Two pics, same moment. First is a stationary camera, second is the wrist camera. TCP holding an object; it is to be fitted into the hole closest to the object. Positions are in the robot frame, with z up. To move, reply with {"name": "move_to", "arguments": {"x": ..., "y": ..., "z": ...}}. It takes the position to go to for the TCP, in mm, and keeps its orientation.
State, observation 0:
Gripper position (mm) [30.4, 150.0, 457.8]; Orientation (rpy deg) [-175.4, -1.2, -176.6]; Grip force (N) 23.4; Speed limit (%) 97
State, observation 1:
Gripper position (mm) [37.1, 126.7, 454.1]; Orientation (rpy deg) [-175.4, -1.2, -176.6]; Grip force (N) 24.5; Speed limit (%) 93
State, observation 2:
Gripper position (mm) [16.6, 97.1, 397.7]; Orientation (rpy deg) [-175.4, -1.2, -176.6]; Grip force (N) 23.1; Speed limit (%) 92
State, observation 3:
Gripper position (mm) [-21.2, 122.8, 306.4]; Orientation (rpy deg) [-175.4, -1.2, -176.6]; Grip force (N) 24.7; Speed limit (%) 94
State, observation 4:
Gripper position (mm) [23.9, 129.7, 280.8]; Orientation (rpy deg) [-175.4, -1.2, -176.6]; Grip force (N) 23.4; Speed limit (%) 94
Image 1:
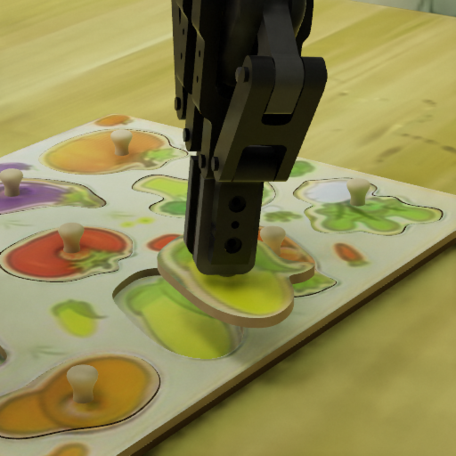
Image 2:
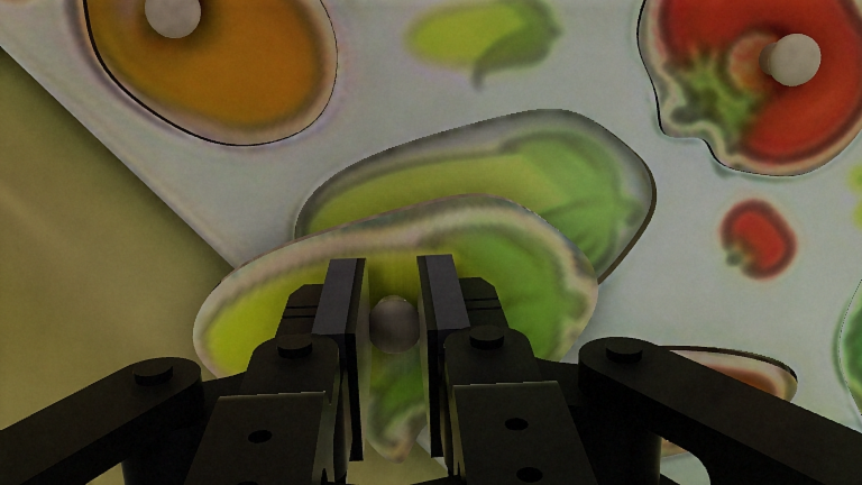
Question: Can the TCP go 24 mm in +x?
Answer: {"name": "move_to", "arguments": {"x": 47.9, "y": 129.7, "z": 280.8}}

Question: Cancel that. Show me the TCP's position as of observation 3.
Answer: [-21.2, 122.8, 306.4]

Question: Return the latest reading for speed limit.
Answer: 94%

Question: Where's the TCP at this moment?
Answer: [23.9, 129.7, 280.8]
